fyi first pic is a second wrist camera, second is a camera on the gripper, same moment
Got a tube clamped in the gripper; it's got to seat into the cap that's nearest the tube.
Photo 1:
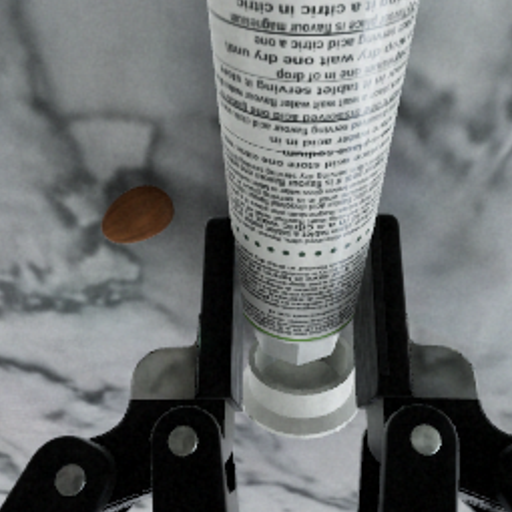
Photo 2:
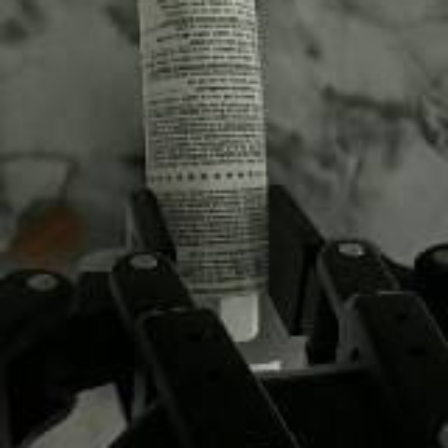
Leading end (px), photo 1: [296, 327]
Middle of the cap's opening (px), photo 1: [301, 356]
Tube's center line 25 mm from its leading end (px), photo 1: [300, 257]
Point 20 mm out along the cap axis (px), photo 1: [302, 294]
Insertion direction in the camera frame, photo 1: [0.03, 0.79, 0.61]
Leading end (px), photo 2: [210, 334]
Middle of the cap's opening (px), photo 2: [219, 365]
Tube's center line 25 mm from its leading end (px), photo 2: [209, 233]
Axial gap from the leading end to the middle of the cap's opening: 8 mm
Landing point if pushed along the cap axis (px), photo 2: [212, 366]
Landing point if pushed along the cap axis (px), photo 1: [296, 349]
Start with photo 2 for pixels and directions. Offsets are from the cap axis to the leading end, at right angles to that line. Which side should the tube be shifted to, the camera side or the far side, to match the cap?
The camera side, 2 mm.
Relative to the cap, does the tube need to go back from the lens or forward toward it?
Forward toward the lens, 2 mm.
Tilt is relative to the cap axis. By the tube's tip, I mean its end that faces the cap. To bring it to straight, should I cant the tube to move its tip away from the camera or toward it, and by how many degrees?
Tip toward the camera, 13°
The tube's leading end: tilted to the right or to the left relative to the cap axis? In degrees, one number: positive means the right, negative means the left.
-3
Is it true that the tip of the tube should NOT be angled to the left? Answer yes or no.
yes
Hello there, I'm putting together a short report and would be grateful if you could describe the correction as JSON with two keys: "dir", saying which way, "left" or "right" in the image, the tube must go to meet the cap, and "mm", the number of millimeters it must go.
{"dir": "right", "mm": 2}
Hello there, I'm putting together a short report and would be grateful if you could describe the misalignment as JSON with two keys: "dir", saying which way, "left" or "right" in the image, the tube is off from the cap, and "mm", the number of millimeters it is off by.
{"dir": "left", "mm": 2}
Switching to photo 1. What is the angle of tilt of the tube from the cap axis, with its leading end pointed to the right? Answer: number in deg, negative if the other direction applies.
-1
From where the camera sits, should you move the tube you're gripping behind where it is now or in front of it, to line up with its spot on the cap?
In front
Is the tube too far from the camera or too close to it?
Too far from the camera, by 2 mm.
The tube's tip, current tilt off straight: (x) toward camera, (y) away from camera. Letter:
y
